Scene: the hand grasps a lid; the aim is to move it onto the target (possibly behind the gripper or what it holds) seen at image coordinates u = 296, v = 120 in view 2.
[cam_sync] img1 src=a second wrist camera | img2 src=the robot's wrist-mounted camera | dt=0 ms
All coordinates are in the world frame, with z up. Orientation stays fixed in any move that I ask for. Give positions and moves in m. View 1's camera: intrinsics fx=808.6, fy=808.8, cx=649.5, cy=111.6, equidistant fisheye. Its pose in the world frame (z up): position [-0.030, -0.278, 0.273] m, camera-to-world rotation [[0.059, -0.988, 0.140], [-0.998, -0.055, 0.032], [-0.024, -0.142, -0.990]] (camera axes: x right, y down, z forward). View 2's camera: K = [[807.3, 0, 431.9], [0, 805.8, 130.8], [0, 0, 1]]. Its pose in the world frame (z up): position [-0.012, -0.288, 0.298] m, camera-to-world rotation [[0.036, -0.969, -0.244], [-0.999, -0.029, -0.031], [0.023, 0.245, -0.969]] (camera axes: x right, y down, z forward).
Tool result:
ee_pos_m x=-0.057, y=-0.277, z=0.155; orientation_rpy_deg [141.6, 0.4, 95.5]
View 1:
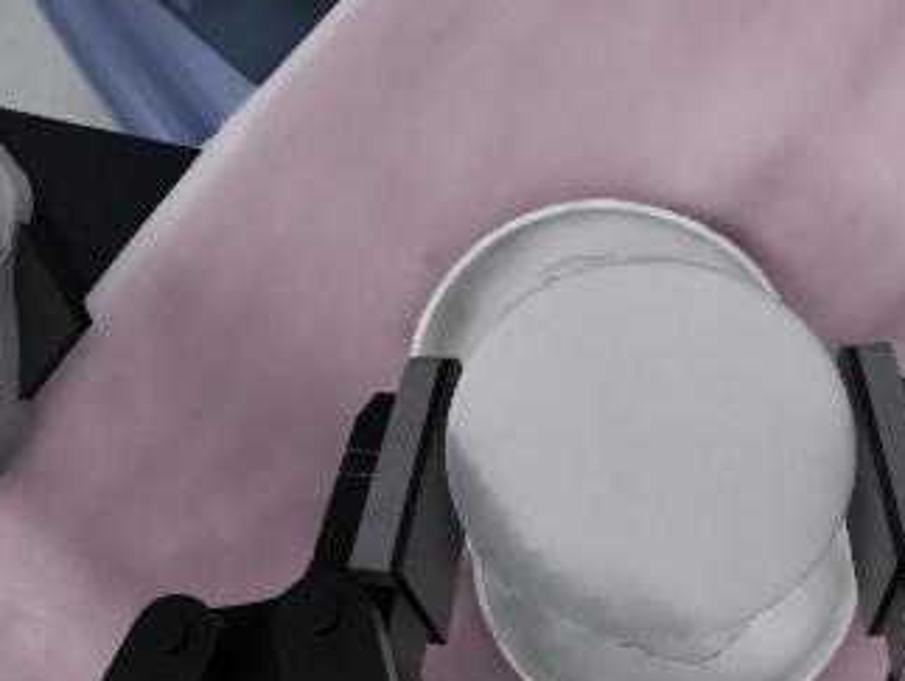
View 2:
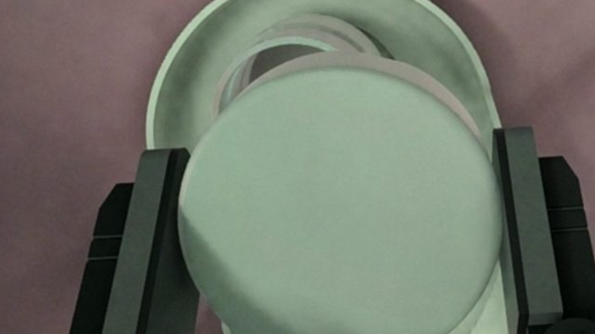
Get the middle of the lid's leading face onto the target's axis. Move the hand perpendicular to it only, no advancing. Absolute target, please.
x=-0.059, y=-0.258, z=0.155

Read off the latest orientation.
[141.6, 0.4, 95.5]

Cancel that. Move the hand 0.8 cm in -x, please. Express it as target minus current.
x=-0.008, y=0.000, z=0.000
